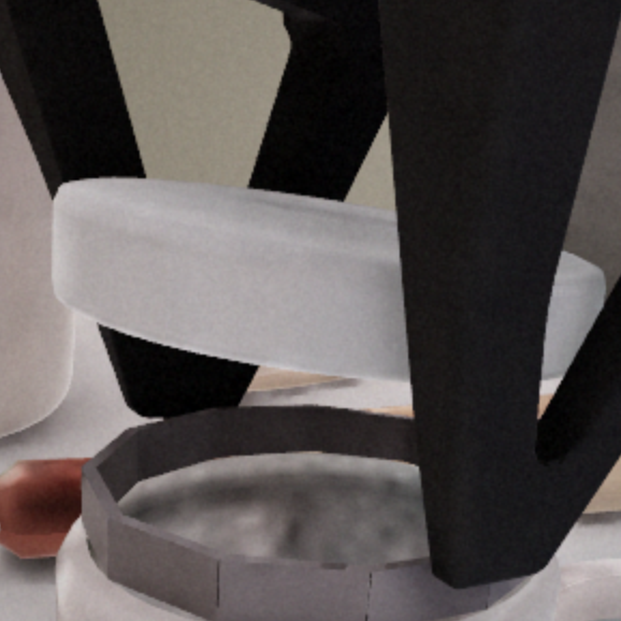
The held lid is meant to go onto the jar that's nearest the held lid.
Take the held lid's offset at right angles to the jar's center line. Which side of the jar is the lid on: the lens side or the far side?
the far side
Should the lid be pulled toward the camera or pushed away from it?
pulled
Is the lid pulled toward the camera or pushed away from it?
pushed
